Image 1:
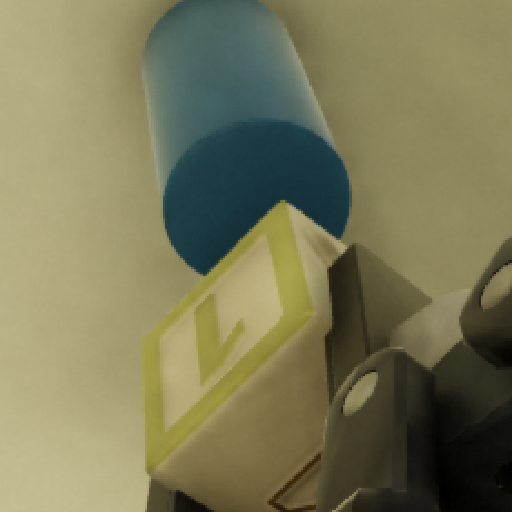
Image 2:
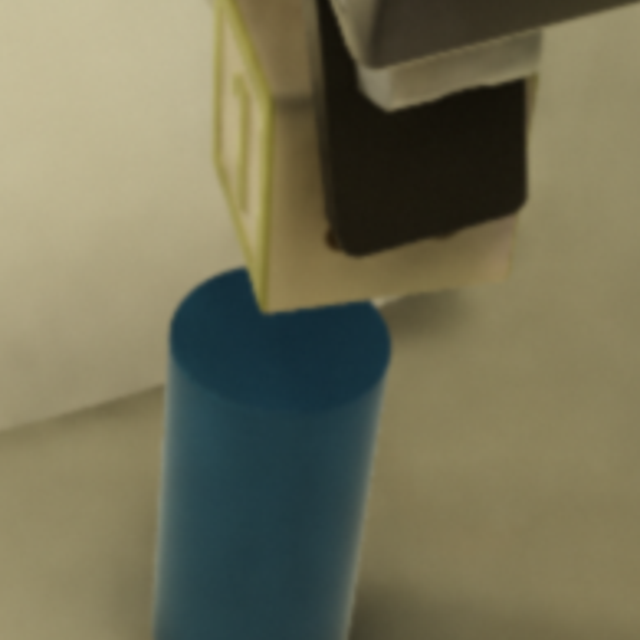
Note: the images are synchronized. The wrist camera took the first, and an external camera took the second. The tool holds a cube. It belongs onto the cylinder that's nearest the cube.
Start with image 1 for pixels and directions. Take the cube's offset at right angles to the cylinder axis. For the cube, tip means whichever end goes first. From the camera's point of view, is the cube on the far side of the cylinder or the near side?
The far side
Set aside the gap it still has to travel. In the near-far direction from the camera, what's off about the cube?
It's too far from the camera.
